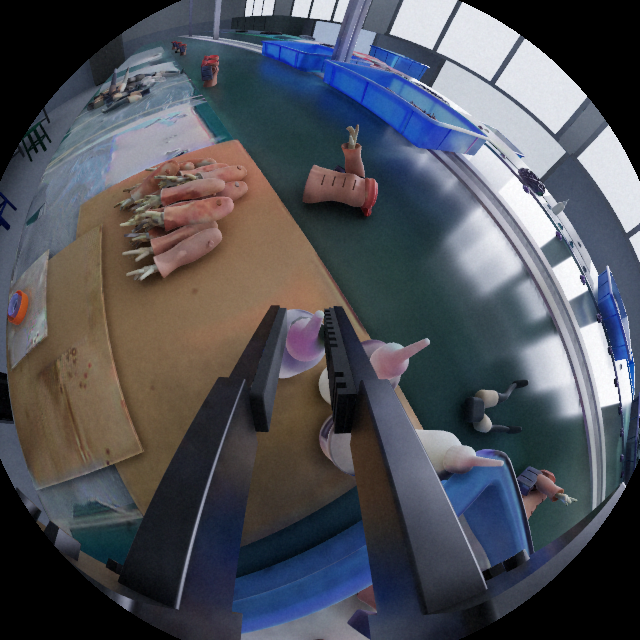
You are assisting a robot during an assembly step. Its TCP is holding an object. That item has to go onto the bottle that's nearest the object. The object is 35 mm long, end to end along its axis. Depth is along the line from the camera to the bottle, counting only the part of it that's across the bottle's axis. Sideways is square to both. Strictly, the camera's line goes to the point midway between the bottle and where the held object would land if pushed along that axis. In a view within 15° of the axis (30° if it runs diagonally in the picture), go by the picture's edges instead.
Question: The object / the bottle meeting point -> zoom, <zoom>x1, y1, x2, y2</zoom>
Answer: <zoom>240, 300, 340, 400</zoom>
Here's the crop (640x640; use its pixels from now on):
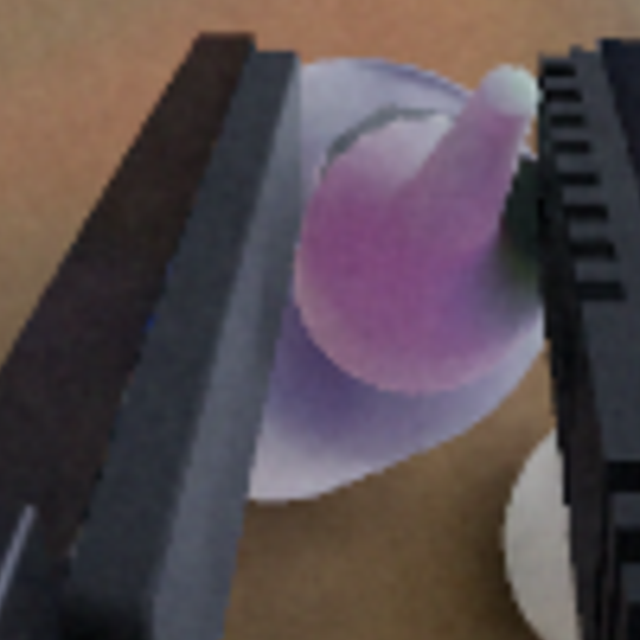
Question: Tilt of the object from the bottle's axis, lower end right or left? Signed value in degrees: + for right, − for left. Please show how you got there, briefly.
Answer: Lower end at x=413, y=276
30 mm back along its center line: x=484, y=123
If it were straight, that would be at x=496, y=131
The difference has a component of 14.8 px left
At about 20.2 px/mm, that's 14.8 / 20.2 = 0.7 mm
Its rear end leans asin(0.7 / 30) = 1° that way, so its lower end points right
=> 1
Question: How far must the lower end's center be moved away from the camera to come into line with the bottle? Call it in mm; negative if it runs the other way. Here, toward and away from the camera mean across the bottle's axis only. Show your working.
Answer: Lower end at x=413, y=276, bottle at x=409, y=187
Gap along the axis ≈ 1.4 mm
Pushed straight on, it lands at x=410, y=281
Its miss has a component of 83.2 px toward the camera
Scale that way ≈ 13.76 px/mm
Offset = 83.2 / 13.76 = 6.0 mm
=> 6.0
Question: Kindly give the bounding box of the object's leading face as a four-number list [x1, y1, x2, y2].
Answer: [292, 160, 533, 397]
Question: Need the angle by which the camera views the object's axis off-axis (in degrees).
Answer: 16 degrees
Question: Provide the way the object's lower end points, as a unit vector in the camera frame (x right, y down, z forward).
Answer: [-0.18, 0.34, 0.92]
